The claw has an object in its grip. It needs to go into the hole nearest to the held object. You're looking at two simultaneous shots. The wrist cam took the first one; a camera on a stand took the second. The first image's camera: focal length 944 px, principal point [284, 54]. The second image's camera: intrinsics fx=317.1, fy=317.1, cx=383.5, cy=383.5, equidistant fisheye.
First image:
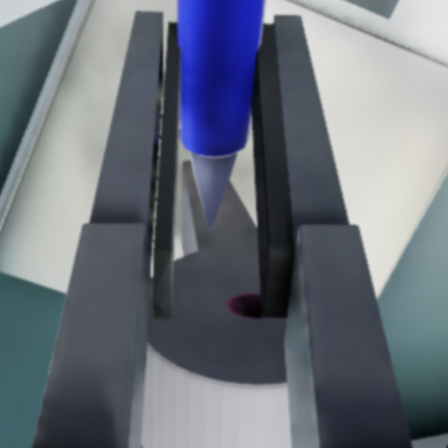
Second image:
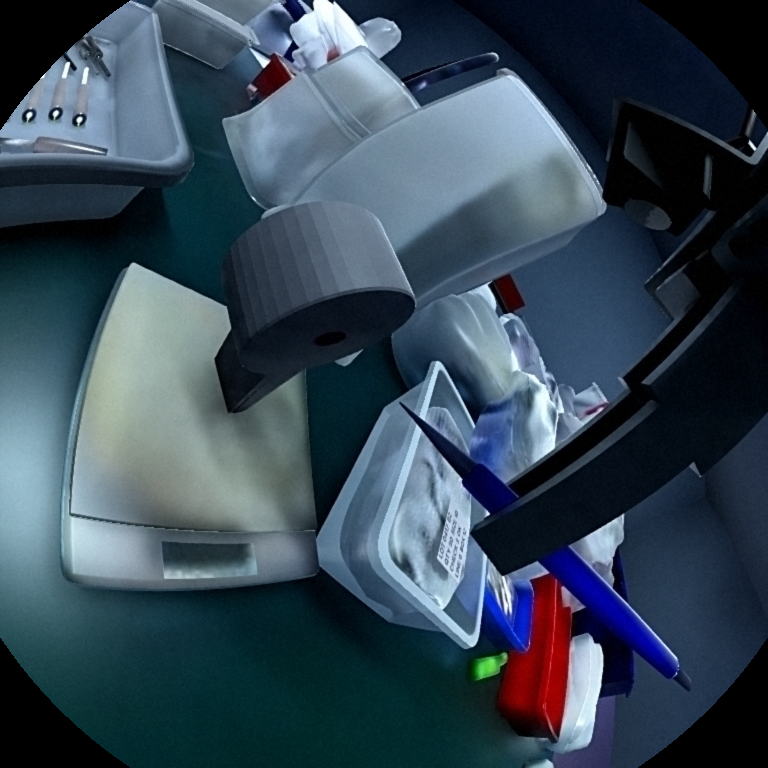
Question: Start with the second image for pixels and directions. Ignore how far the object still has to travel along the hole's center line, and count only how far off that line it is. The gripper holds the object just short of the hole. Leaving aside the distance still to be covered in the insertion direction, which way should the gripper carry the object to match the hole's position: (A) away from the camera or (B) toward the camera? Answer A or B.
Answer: B
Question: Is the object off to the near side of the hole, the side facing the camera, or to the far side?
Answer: far
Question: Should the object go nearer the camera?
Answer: Yes
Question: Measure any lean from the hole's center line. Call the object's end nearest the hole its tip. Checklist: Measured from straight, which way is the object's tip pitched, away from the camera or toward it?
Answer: The tip is pitched 15° away from the camera.
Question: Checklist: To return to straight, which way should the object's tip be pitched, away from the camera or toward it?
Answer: The tip should be pitched 15° toward the camera.
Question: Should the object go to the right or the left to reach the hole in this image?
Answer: The left
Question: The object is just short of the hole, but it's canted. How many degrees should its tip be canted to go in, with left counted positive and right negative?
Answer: -23°
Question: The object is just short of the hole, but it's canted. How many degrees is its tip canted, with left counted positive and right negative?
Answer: +23°
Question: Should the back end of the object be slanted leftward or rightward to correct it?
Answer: It should be slanted leftward.
